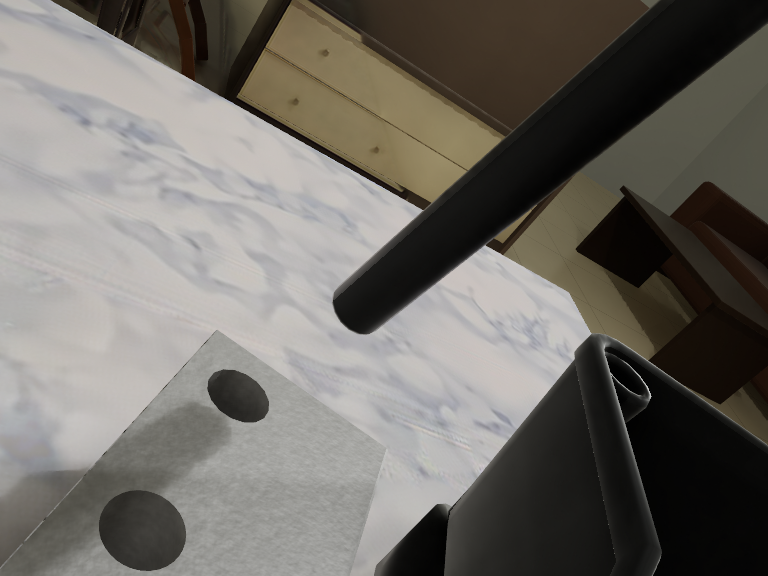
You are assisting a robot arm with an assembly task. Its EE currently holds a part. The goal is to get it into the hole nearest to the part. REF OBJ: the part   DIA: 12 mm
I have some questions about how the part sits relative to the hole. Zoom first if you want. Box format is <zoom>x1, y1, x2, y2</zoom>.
<zoom>100, 70, 530, 500</zoom>
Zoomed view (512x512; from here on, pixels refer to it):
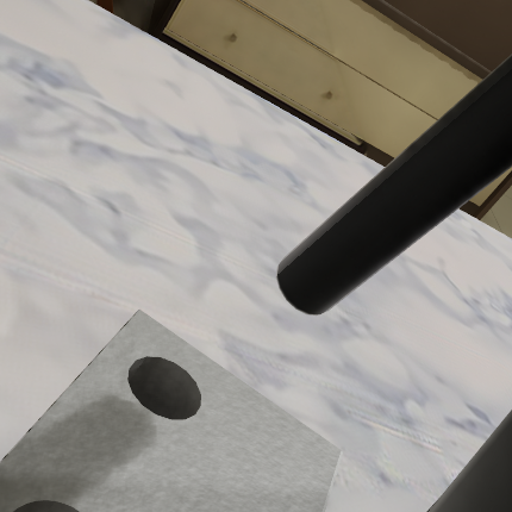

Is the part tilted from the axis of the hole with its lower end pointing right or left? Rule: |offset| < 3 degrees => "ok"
Left

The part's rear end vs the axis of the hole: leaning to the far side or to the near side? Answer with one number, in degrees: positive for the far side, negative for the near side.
-11

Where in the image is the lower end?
(302, 286)

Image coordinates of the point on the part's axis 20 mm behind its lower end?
(376, 224)

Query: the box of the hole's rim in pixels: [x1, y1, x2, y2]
[127, 356, 201, 419]

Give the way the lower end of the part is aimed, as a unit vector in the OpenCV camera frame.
[-0.63, 0.52, 0.58]

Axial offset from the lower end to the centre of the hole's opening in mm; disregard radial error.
36 mm

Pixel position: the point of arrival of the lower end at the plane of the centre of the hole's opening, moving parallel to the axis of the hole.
(204, 412)

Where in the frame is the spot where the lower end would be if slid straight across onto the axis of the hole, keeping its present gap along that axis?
(259, 258)
